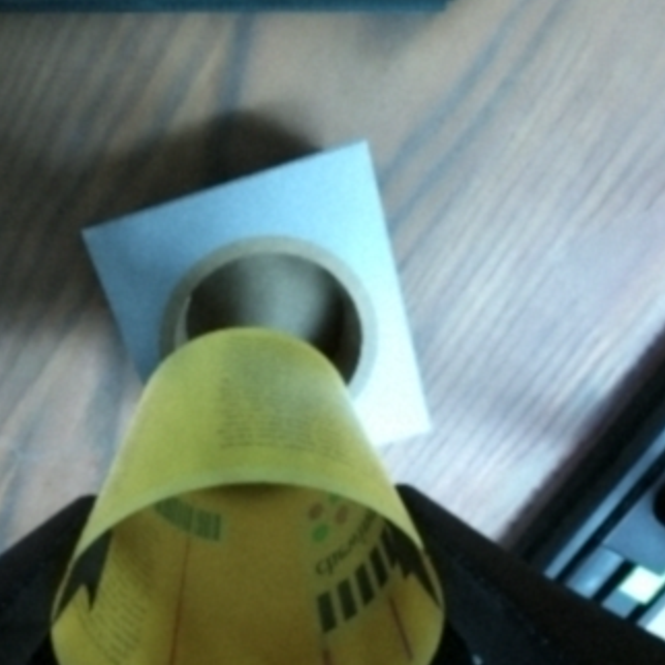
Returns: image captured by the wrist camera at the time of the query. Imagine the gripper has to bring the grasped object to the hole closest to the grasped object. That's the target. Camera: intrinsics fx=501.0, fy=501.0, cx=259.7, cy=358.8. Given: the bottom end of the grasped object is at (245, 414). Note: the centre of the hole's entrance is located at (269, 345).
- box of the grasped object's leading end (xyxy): [150, 327, 338, 490]
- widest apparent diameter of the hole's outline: 188 px
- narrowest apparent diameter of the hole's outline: 176 px
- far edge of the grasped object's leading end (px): (252, 492)
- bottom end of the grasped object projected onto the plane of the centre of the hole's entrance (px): (245, 388)
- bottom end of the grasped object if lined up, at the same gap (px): (273, 365)
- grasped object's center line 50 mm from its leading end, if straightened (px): (245, 536)
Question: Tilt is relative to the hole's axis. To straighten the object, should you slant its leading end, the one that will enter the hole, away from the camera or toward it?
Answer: away
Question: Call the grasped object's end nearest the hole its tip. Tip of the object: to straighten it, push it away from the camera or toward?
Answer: Away
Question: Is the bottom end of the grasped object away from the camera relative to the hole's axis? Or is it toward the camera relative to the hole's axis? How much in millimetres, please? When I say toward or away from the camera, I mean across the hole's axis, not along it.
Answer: away, 13 mm
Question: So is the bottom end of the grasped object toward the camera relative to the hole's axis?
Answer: no
